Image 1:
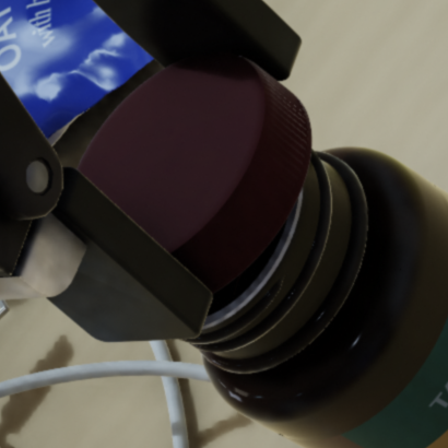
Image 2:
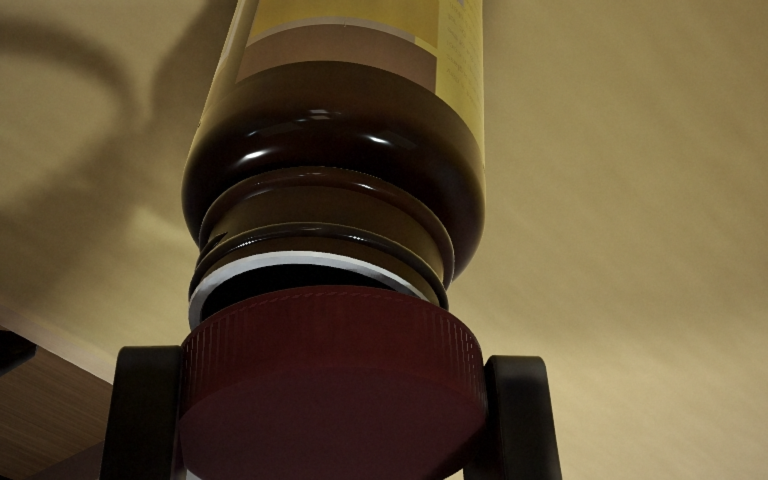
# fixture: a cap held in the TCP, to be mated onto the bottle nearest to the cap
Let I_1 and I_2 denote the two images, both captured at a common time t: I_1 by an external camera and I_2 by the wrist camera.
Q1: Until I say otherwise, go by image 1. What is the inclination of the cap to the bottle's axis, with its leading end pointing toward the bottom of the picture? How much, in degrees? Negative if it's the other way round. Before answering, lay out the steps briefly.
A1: Leading end at (208,197)
10 mm back along its center line: (166,162)
If it were straight, that would be at (162,170)
The difference has a component of 8.2 px toward the top of the picture
At about 6.58 px/mm, that's 8.2 / 6.58 = 1.2 mm
Its tail end leans asin(1.2 / 10) = 7° that way, so its leading end points toward the bottom of the picture
=> 7
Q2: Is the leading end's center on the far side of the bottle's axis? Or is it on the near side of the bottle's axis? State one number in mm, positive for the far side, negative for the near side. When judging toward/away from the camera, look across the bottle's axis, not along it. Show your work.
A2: Image 1: leading end at (208,197), bottle at (216,225)
Image 2: leading end at (330,372), bottle at (315,337)
Let g be the gap along the axis, d the offset away from image 1's camera, and s the offset downward in image 1
s ≈ -3.1 mm
In image 1 it looks 3.3 mm out along the axis: 0.8 g + 0.61 d = 3.3
In image 2 it looks 4.5 mm out along the axis: 0.83 g - 0.5 d - 0.24 s = 4.5
Solving: g = 4.3 mm, d = -0.3 mm
=> -0.3
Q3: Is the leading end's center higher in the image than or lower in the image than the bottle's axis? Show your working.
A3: Leading end at (208,197), bottle at (216,225)
Gap along the axis ≈ 4.3 mm
Pushed straight on, it lands at (227,208)
Its miss has a component of 20.2 px toward the top of the picture
Scale that way ≈ 6.49 px/mm
Offset = 20.2 / 6.49 = 3.1 mm
=> Higher
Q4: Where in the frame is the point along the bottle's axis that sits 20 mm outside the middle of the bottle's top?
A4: (125,171)
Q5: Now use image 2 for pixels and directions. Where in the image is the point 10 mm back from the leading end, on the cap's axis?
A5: (331,441)
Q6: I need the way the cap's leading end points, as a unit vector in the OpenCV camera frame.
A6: [-0.06, -0.78, 0.62]
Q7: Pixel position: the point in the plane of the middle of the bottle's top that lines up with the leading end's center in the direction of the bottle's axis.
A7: (333,346)
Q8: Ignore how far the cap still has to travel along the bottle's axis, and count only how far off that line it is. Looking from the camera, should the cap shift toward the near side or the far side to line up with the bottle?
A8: Near side
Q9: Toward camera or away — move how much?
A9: 1.7 mm toward the camera.
